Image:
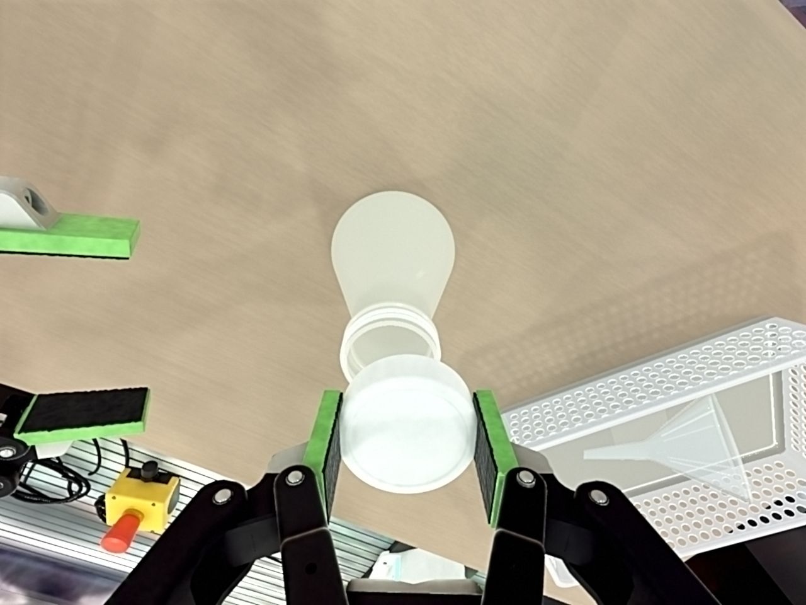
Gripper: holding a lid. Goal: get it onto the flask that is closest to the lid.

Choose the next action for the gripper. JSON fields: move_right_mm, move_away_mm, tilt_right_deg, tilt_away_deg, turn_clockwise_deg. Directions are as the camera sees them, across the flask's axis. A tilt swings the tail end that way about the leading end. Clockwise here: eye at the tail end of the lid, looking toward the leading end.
{"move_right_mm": -6.9, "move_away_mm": -7.3, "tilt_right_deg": 1, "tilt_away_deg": 5, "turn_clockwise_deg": 0}
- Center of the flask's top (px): x=391, y=363
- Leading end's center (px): x=407, y=410
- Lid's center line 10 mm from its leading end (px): x=407, y=425
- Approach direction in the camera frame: [-0.01, -0.44, 0.90]
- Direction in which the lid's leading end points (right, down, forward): [-0.01, -0.36, 0.93]
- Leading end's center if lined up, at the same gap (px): x=390, y=396
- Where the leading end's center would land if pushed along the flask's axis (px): x=406, y=376
